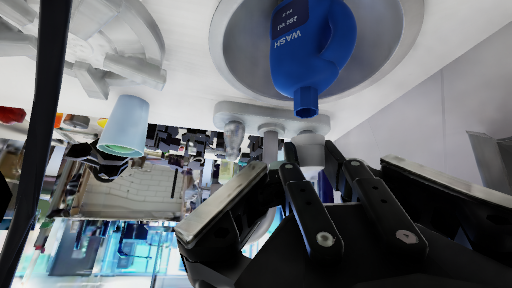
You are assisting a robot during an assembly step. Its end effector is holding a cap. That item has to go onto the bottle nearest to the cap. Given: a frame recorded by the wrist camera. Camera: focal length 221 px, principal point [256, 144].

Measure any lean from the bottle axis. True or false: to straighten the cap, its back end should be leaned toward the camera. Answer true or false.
true

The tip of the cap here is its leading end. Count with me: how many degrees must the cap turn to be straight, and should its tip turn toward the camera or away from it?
5 degrees, away from the camera.
